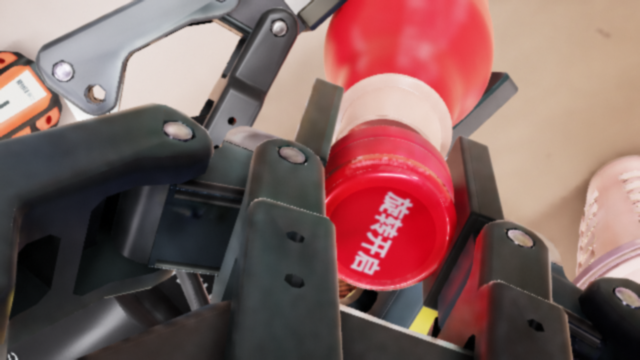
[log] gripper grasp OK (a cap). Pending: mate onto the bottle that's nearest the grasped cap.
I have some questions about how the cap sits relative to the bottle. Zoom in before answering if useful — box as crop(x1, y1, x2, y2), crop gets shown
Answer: crop(280, 70, 470, 260)
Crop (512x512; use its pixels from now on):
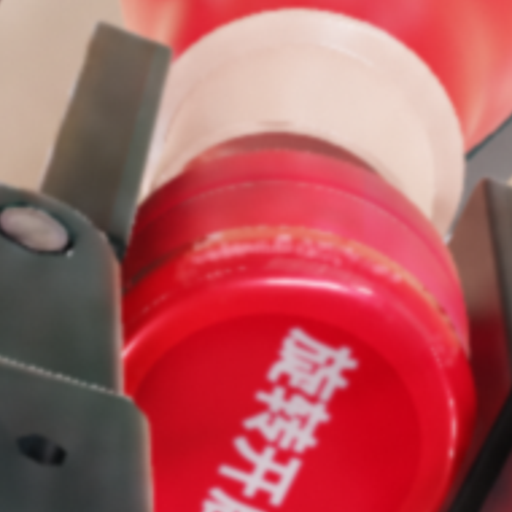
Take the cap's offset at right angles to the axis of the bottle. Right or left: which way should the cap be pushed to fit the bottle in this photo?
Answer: It should be pushed to the left.
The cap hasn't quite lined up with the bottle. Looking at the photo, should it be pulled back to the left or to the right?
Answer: It should be pulled back to the left.
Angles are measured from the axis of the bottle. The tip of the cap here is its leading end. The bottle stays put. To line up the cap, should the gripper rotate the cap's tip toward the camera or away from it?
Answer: Rotate the tip 1.8° toward the camera.
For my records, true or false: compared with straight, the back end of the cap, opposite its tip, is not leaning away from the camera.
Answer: True
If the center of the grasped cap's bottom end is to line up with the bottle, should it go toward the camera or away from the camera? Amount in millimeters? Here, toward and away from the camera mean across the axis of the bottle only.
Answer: 0.3 mm toward
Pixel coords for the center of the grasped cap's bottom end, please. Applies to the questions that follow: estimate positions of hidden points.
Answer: (276, 314)
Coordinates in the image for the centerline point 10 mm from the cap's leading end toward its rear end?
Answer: (274, 378)
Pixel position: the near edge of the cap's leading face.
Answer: (316, 147)
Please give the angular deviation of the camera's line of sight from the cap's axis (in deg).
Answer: 27.4
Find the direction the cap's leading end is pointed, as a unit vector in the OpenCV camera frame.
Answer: [0.09, -0.45, 0.89]
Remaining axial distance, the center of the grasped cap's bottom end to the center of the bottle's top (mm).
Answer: 8.8 mm
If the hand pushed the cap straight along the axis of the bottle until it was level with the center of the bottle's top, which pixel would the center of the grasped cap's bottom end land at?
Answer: (288, 263)
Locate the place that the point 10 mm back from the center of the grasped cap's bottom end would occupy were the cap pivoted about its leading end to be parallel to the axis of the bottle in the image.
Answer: (261, 379)
